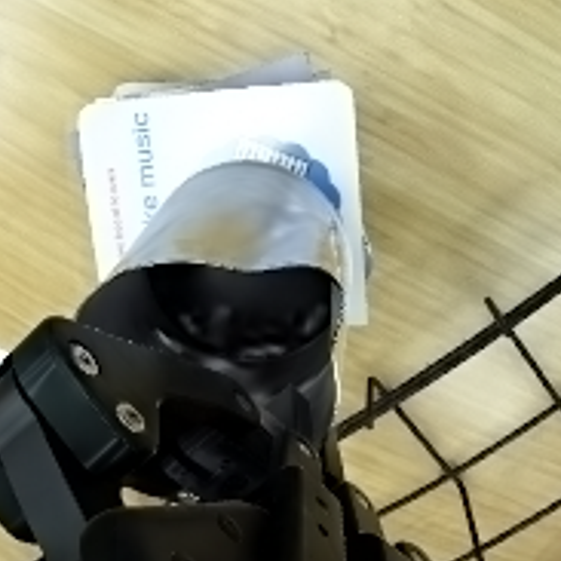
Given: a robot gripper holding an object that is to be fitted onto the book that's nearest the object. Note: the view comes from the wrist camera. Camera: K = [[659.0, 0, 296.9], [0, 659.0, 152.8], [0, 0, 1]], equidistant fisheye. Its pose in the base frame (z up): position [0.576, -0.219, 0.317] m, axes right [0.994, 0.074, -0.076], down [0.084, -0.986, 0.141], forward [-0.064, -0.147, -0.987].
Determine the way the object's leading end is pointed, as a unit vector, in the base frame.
[-0.01, 0.03, -1.00]
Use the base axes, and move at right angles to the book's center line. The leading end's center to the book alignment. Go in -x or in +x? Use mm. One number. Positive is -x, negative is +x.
10.8
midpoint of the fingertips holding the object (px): (287, 427)
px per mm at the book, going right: 2.8
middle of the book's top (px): (219, 217)
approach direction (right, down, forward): [0.08, -0.14, 0.99]
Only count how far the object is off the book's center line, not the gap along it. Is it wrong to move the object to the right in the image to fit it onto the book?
Yes
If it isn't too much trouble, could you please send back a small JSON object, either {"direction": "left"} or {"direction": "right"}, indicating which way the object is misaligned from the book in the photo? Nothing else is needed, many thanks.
{"direction": "right"}
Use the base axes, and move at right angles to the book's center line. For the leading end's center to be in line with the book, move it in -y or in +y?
+y
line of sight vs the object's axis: 21.1°
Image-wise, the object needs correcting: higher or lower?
Higher
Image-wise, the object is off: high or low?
Low
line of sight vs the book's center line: 17.6°
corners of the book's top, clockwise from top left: (74, 104), (352, 78), (369, 326), (108, 335)
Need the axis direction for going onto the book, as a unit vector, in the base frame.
[0.00, 0.00, -1.00]
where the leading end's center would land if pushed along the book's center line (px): (247, 261)
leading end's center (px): (246, 264)
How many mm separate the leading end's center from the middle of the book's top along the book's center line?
Unclear at this size: roughly 0 to 20 mm. A closer look would settle it.
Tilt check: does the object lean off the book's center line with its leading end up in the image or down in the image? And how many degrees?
up, 1.5°
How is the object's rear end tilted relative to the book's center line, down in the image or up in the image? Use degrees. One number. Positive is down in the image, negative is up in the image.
1.5
